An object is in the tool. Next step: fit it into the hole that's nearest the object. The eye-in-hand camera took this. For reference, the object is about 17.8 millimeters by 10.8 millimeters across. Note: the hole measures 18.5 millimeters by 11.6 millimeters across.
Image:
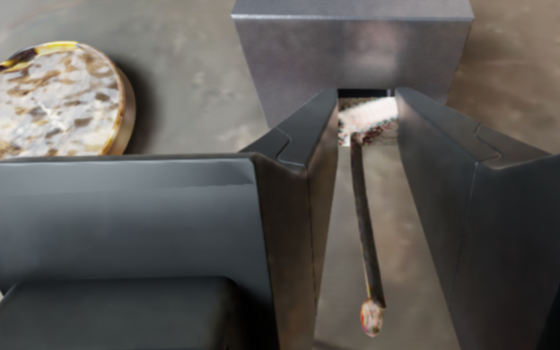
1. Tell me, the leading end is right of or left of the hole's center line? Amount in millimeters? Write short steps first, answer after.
Leading end at [367, 109], hole at [362, 99]
Gap along the axis ≈ 8.7 mm
Pushed straight in, it lands at [366, 87]
Its miss has a component of 4.4 px right
Scale that way ≈ 2.98 px/mm
Offset = 4.4 / 2.98 = 1.5 mm
Final answer: Right, 1.5 mm

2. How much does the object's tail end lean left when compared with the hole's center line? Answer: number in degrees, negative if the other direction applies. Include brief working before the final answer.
Leading end at [367, 109]
50 mm back along its center line: [371, 288]
If it were straight, that would be at [368, 293]
The difference has a component of 3.1 px right
At about 4.7 px/mm, that's 3.1 / 4.7 = 0.7 mm
Its tail end leans asin(0.7 / 50) = 1° that way, so its leading end points left
Final answer: -1

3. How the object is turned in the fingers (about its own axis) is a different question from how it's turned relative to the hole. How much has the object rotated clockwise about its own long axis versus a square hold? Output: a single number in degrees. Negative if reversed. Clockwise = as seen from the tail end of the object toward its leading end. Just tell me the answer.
-3

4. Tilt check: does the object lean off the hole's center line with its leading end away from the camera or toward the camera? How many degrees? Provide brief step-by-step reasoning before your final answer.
If it were straight, the object would be seen about 53° from end-on
It's seen about 49° from end-on
Its tail end leans 53 - 49 = 4° toward the camera, so its leading end points away from the camera
Final answer: Away, 4°

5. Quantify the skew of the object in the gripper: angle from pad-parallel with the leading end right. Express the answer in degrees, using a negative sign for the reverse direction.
3

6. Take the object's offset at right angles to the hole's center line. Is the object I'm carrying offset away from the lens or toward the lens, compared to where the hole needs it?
It's offset toward the lens.

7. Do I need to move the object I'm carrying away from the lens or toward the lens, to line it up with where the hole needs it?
I need to move it away from the lens.
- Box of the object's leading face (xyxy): [337, 96, 396, 120]
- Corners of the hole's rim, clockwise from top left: [334, 88], [391, 89], [388, 110], [336, 109]
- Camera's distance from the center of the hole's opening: 11.9 cm
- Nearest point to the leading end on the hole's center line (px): [362, 120]
